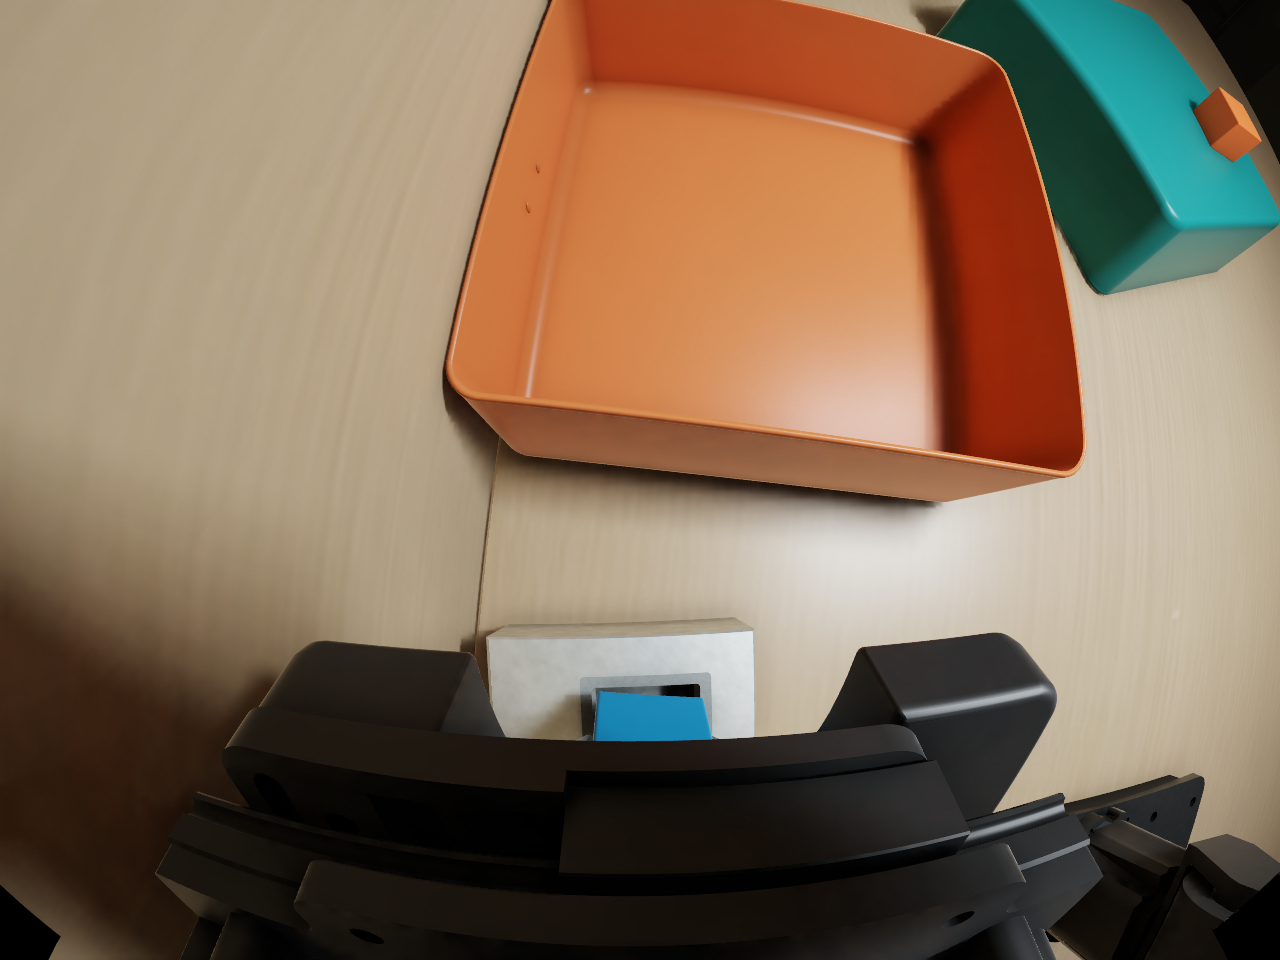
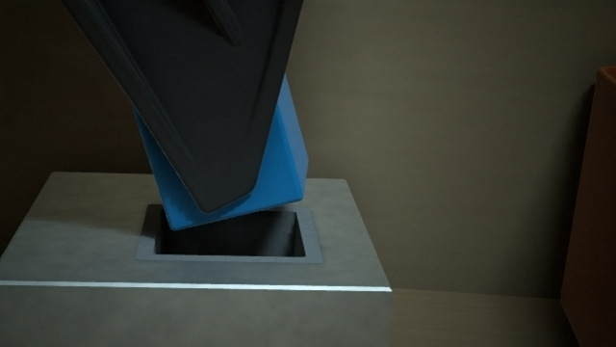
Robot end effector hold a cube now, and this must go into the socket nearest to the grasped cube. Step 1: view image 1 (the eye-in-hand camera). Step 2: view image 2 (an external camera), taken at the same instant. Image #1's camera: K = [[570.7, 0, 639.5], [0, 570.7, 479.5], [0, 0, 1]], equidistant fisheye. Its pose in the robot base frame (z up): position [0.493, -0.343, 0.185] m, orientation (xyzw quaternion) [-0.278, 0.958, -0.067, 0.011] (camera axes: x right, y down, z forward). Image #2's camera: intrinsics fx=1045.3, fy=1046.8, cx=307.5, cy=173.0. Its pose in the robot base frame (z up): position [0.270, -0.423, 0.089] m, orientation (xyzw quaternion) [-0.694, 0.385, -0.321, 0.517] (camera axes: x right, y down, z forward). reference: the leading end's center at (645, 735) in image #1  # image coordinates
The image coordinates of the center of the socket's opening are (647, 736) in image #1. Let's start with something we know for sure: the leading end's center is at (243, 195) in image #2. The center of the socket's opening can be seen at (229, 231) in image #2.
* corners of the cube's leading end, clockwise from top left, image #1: (597, 689), (703, 696), (690, 775), (591, 770)
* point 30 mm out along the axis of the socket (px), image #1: (651, 771)
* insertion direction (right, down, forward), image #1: [-0.02, 0.13, 0.99]
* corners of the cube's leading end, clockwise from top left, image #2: (191, 190), (309, 162), (304, 201), (170, 233)
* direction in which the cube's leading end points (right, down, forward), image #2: [0.25, 0.93, 0.27]
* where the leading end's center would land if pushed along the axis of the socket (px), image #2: (242, 230)
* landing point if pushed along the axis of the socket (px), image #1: (645, 727)

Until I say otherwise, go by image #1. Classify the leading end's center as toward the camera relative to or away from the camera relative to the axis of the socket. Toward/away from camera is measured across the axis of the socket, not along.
toward

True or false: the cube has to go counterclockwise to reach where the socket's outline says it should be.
True.

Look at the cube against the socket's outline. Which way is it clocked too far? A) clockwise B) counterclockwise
A

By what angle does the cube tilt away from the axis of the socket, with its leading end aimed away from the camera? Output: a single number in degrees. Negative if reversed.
-17

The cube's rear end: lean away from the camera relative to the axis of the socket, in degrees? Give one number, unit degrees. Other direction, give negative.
17

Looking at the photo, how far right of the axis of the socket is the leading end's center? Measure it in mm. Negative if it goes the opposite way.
-0.5
